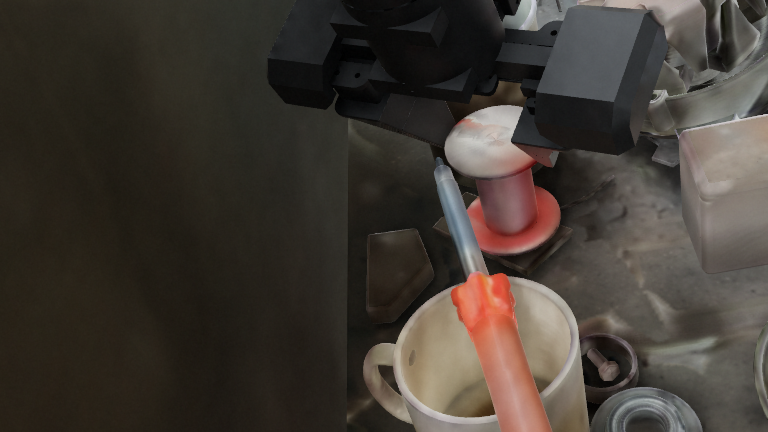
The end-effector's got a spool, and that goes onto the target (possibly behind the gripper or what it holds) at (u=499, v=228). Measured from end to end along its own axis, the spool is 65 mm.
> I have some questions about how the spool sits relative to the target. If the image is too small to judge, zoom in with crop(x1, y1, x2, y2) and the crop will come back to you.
crop(410, 90, 690, 370)
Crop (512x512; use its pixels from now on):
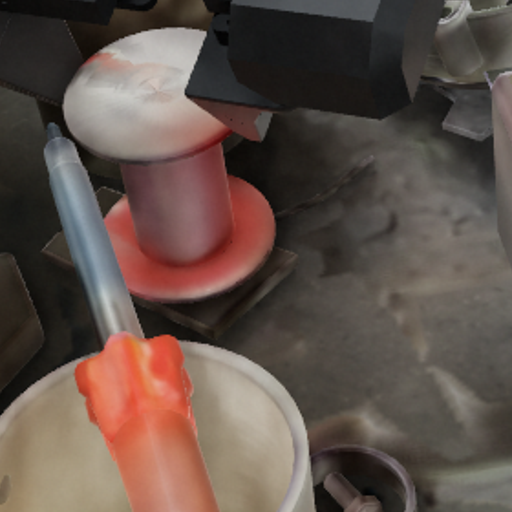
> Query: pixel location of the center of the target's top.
(164, 253)
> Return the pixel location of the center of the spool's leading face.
(186, 238)
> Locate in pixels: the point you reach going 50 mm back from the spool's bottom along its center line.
(162, 128)
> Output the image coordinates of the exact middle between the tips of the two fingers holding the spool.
(161, 113)
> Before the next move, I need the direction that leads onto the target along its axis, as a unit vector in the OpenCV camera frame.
[0.25, 0.69, 0.68]
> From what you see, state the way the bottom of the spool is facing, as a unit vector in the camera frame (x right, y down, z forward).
[0.24, 0.66, 0.71]
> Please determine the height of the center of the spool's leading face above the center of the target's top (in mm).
5.4 mm
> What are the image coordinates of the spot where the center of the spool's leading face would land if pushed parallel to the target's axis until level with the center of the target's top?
(188, 249)
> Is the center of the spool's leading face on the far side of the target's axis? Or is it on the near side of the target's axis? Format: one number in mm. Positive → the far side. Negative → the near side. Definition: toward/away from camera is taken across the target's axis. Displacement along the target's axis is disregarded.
-0.8
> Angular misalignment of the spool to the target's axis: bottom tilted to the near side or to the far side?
far side
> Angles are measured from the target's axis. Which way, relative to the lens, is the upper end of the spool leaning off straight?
Toward the lens
